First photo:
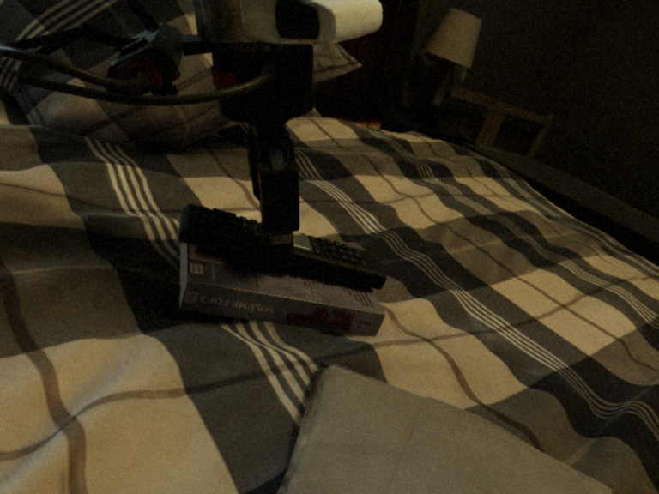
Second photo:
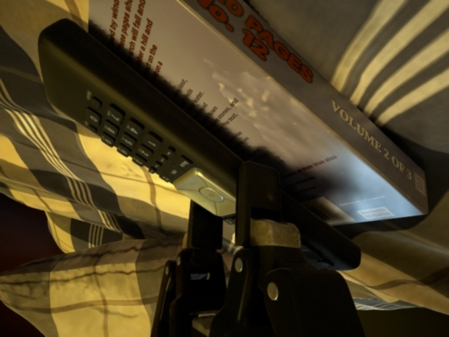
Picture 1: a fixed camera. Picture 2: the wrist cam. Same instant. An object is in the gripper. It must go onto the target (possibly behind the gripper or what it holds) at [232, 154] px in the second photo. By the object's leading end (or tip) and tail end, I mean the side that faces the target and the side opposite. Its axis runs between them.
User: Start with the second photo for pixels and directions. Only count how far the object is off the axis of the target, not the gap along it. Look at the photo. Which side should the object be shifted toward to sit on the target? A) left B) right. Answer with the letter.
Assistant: B

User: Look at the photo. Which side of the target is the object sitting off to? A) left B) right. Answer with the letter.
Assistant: A

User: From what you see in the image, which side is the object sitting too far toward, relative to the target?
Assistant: The left

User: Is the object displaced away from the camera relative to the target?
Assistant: Yes

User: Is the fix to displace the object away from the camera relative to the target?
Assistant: No

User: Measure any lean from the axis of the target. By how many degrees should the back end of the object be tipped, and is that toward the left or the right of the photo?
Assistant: 2°, toward the right.

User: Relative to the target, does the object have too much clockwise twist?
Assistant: Yes.

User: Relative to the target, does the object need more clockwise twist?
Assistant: No.
